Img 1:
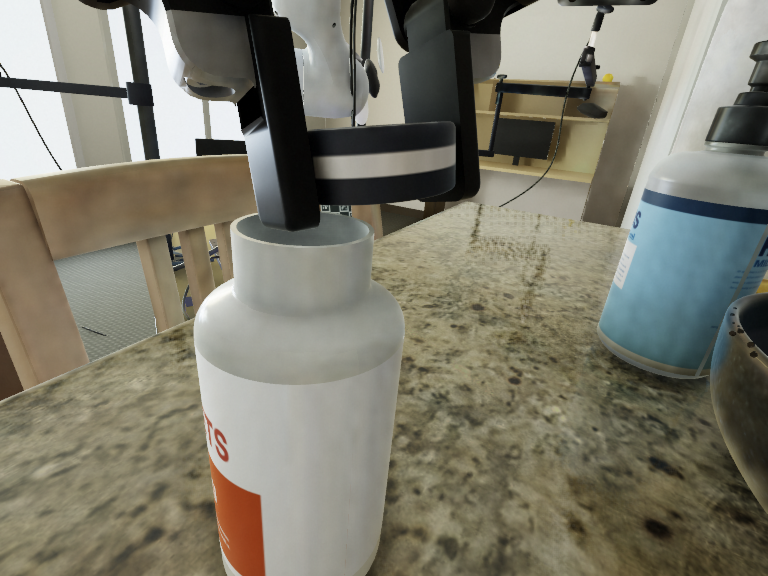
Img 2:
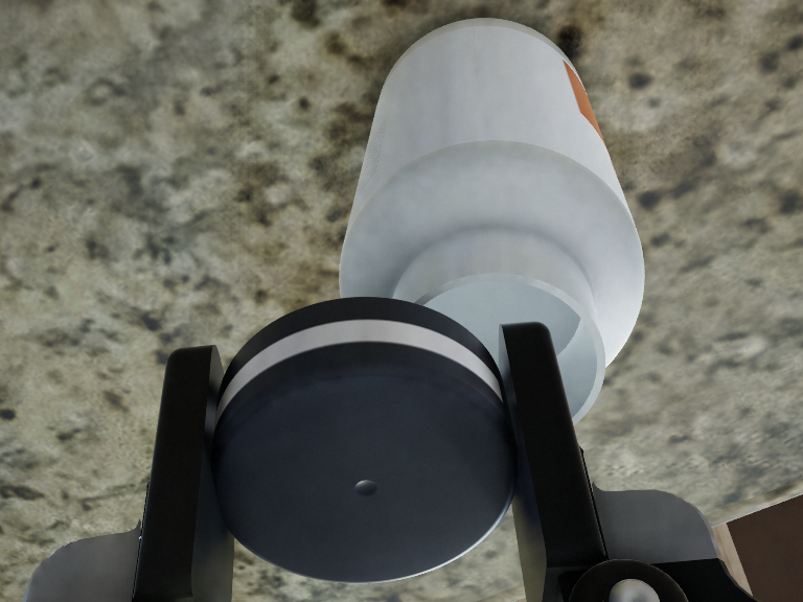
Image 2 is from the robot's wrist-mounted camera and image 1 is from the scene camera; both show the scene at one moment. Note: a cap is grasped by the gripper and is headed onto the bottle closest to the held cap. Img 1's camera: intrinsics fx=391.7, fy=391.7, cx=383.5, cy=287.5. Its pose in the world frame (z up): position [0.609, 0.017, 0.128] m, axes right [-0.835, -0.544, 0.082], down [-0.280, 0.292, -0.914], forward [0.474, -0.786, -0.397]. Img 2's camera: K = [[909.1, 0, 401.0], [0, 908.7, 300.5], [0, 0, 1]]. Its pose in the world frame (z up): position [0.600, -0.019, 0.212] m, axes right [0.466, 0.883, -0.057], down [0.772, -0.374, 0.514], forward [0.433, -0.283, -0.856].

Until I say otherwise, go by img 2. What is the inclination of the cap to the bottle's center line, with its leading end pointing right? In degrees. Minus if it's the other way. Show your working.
Leading end at (362, 411)
10 mm back along its center line: (364, 463)
If it were straight, that would be at (355, 459)
The difference has a component of 9.4 px right
At about 7.68 px/mm, that's 9.4 / 7.68 = 1.2 mm
Its rear end leans asin(1.2 / 10) = 7° that way, so its leading end points left
Answer: -7
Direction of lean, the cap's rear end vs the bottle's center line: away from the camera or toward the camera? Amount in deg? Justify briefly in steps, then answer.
If it were straight, the cap would be seen about 38° from end-on
It's seen about 42° from end-on
Its rear end leans 42 - 38 = 4° away from the camera, so its leading end points toward the camera
Answer: 4° away
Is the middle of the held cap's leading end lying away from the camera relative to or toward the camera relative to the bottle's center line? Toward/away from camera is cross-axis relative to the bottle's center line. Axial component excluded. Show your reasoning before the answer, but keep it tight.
Img 2: leading end at (362, 411), bottle at (494, 368)
Img 1: leading end at (373, 189), bottle at (304, 226)
Let g be the gap along the axis, d the offset away from img 2's camera, and s the offset to the right in img 2
s ≈ -18.3 mm
In img 2 it looks 5.1 mm out along the axis: 0.58 g + 0.81 d + 0.1 s = 5.1
In img 1 it looks 9.4 mm out along the axis: 0.97 g + 0.25 d - 0.08 s = 9.4
Solving: g = 7.3 mm, d = 3.3 mm
Answer: away
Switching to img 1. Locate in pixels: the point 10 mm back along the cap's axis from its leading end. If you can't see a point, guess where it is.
(370, 146)
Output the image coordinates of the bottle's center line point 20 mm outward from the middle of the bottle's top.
(305, 131)
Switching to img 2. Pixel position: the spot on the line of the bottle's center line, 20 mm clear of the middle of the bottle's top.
(499, 461)
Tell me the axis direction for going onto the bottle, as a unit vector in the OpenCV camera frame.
[0.06, -0.51, 0.86]
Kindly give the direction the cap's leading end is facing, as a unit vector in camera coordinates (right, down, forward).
[-0.06, -0.58, 0.82]
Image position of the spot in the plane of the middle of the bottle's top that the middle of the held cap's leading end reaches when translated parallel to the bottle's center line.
(367, 379)
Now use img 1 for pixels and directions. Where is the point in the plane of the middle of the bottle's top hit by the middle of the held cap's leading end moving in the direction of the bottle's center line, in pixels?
(371, 219)
